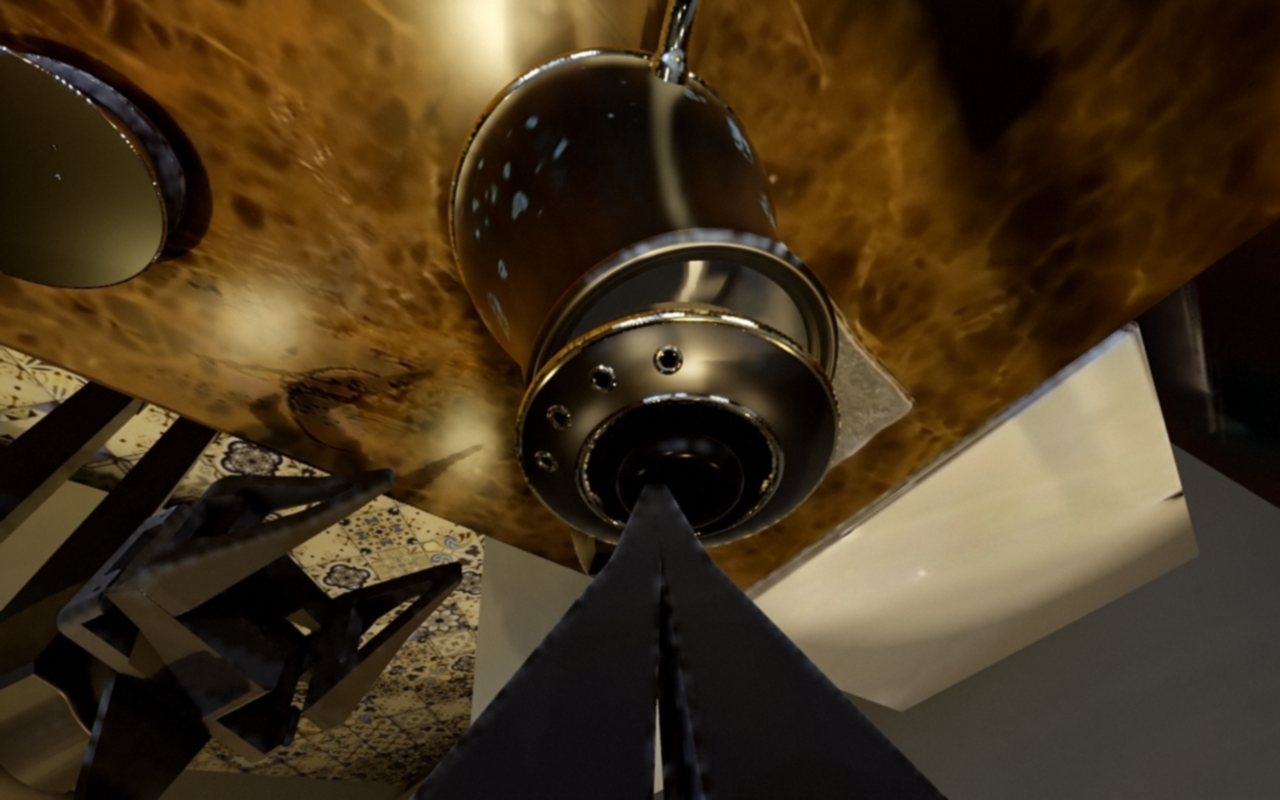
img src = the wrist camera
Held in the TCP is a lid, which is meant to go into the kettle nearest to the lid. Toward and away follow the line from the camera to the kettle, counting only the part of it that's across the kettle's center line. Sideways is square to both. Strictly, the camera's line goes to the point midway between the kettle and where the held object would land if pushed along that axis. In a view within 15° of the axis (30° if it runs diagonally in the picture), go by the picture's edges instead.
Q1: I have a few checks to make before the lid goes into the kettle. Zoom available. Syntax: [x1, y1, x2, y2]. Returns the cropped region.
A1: [410, 20, 940, 550]
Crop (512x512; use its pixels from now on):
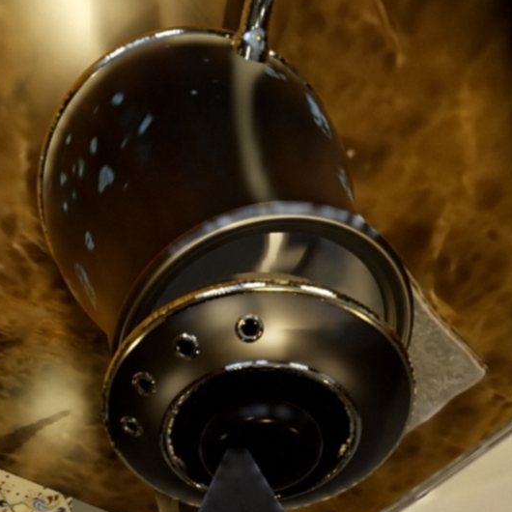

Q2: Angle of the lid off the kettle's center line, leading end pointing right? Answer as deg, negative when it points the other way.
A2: 10

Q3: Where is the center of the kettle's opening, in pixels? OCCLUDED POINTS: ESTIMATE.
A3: [270, 362]

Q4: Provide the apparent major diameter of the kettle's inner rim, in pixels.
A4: 290 px

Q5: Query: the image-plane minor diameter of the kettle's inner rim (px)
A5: 226 px

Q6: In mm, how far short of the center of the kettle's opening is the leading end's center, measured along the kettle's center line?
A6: 8 mm

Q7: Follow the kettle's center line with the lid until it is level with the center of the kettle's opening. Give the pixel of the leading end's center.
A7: [247, 367]
